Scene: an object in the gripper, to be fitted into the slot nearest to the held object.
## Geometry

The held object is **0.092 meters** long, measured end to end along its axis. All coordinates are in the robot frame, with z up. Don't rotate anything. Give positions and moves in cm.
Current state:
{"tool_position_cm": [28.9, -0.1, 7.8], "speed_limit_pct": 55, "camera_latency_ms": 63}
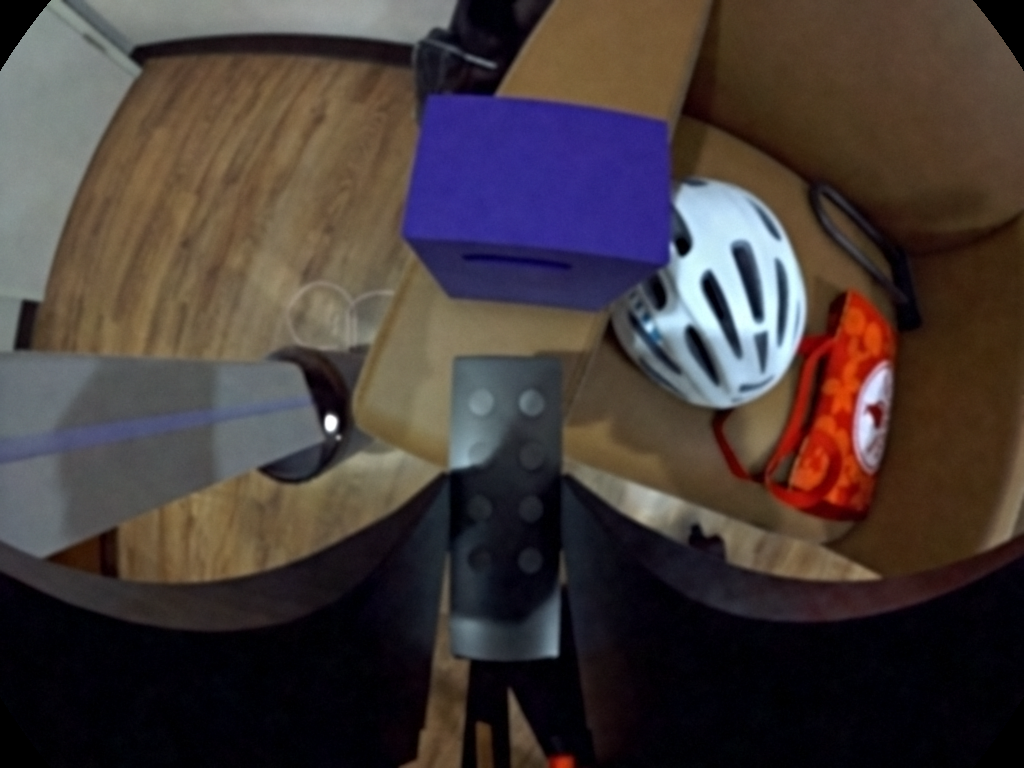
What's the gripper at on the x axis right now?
28.9 cm

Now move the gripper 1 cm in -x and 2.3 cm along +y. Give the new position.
[27.9, 2.2, 7.8]
